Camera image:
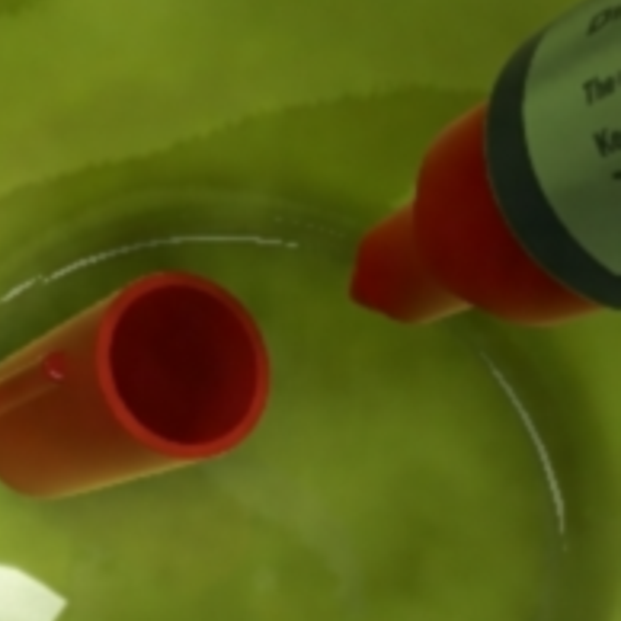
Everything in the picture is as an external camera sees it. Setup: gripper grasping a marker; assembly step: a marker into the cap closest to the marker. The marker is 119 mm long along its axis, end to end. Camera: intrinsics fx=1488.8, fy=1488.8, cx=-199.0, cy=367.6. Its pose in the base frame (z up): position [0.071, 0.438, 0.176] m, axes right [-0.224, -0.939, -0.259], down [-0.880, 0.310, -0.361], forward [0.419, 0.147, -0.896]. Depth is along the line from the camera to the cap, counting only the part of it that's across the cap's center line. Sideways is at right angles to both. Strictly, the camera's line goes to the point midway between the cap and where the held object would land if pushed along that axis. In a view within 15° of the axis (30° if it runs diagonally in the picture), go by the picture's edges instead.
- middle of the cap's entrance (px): (185, 363)
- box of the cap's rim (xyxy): [111, 285, 258, 444]
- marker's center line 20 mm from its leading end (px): (539, 206)
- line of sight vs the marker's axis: 35 degrees
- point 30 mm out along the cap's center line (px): (386, 278)
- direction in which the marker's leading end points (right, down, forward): [-0.20, 0.22, 0.95]
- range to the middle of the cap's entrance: 14.3 cm
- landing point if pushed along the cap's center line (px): (159, 377)
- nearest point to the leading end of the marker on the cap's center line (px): (386, 278)
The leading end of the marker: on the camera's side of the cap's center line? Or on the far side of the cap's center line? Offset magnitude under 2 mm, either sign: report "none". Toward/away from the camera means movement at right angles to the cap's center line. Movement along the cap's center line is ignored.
camera's side
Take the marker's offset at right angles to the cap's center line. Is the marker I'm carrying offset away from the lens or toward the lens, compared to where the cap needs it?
It's offset toward the lens.
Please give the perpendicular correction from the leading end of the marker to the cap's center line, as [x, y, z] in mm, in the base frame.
[1.0, -2.7, -1.1]
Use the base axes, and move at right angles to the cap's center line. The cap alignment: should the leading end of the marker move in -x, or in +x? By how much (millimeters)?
+x, 1.0 mm
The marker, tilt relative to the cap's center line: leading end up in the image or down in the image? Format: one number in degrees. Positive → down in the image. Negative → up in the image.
2
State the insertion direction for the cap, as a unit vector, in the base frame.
[0.27, 0.44, -0.86]
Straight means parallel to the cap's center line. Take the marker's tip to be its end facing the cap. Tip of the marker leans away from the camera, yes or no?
Yes
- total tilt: 3 degrees
